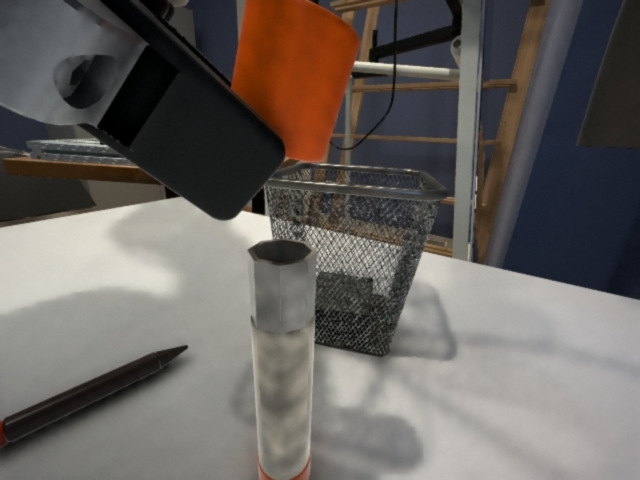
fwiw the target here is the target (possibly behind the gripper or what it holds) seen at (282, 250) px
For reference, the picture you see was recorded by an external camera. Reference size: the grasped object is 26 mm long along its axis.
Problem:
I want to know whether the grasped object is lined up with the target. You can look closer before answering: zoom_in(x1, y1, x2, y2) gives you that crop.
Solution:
zoom_in(90, 0, 440, 350)
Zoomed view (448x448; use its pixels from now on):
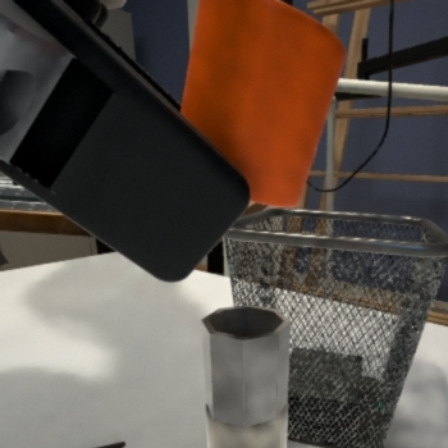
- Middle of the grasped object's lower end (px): (237, 187)
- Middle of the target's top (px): (246, 320)
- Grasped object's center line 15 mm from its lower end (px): (258, 101)
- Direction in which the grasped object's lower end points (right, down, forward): [-0.31, 0.87, 0.39]
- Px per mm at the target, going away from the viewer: 1.8
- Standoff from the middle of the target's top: 27.4 mm
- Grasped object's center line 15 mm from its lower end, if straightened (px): (236, 97)
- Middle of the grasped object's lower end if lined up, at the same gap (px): (246, 187)

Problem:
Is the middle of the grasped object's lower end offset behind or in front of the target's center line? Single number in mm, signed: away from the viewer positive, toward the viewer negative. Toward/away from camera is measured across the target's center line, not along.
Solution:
0.5

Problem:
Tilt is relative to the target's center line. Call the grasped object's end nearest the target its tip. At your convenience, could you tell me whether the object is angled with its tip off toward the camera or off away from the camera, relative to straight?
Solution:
Away

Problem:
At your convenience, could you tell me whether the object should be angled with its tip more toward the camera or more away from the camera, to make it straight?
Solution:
Toward

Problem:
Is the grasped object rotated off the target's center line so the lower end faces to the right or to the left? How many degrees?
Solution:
Left, 15°

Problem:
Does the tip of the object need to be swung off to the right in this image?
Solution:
Yes.
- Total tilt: 16°
